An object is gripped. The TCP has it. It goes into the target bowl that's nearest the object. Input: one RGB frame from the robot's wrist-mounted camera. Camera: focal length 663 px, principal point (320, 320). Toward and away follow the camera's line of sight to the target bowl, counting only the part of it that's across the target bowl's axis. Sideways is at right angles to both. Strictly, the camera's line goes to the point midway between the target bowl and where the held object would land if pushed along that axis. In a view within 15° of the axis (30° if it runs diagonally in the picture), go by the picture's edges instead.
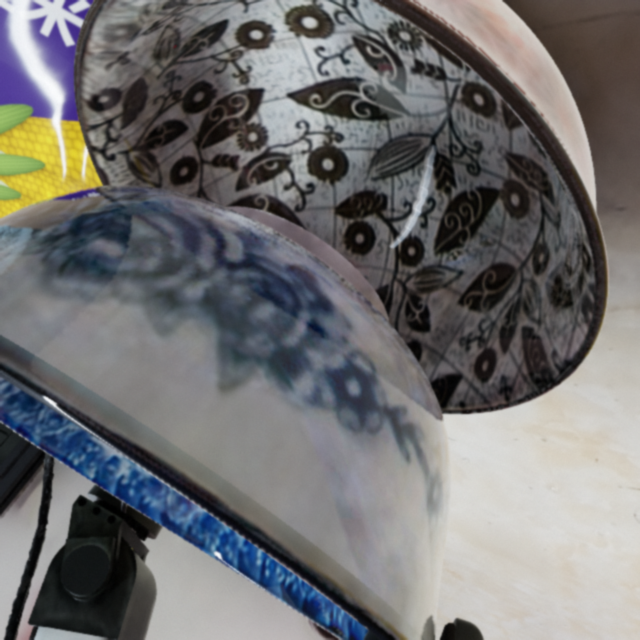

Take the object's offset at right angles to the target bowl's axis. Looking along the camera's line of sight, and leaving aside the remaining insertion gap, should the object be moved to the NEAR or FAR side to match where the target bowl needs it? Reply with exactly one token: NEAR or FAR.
NEAR
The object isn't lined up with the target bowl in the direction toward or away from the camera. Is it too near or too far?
Too far
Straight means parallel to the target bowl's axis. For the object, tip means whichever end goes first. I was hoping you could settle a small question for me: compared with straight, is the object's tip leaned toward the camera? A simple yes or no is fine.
Yes
